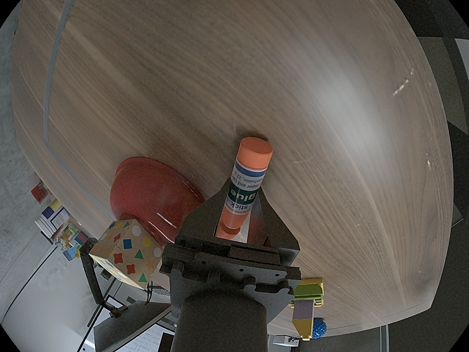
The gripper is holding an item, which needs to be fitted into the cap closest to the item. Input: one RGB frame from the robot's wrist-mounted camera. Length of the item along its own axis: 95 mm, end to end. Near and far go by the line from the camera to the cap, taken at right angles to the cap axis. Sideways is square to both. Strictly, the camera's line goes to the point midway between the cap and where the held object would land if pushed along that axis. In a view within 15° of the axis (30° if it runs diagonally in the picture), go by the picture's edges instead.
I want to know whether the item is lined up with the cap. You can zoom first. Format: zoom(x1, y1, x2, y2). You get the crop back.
zoom(200, 150, 300, 250)
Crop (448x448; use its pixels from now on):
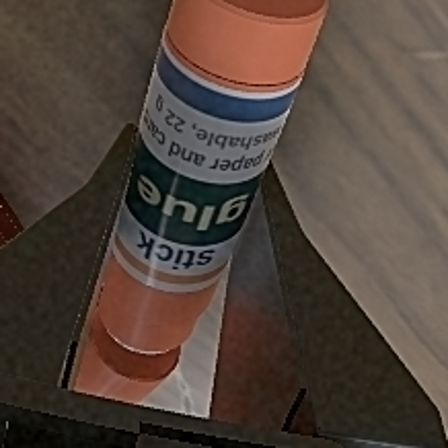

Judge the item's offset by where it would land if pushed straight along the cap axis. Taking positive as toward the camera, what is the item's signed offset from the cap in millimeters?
+2 mm

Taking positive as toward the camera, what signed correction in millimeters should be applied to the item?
-2 mm

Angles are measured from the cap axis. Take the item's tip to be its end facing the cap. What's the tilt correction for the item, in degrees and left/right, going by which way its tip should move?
15° left

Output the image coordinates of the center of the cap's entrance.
(135, 336)

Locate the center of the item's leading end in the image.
(144, 320)

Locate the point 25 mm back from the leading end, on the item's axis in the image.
(167, 252)

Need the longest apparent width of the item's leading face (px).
87

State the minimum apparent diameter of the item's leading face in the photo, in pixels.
67

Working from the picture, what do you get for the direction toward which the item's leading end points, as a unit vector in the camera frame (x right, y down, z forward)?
[-0.21, 0.76, 0.62]

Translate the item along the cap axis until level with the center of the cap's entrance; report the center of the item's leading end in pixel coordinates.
(127, 338)
